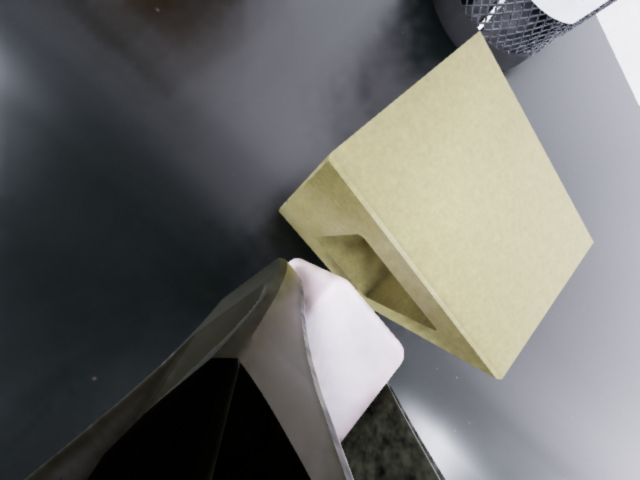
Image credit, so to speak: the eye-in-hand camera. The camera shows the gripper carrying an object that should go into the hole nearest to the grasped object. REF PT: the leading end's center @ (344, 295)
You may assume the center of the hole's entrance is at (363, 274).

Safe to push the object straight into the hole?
No. Turn the object 6 degrees counterclockwise, as seen from its back end. Then guide it straight in.

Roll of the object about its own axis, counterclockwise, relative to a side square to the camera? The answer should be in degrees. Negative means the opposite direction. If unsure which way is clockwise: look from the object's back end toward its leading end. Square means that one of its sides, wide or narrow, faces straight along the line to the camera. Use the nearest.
-32

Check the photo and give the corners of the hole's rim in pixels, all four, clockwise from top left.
(314, 236), (360, 234), (439, 332), (365, 296)

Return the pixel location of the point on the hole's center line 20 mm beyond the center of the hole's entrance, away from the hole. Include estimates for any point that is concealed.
(310, 329)

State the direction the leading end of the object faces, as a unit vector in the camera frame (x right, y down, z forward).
[0.70, -0.67, 0.24]

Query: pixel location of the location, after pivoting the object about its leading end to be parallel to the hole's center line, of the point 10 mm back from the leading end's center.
(317, 322)

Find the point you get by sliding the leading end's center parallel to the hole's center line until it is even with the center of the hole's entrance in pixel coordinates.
(363, 275)

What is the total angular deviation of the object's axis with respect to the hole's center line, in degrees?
1 degree
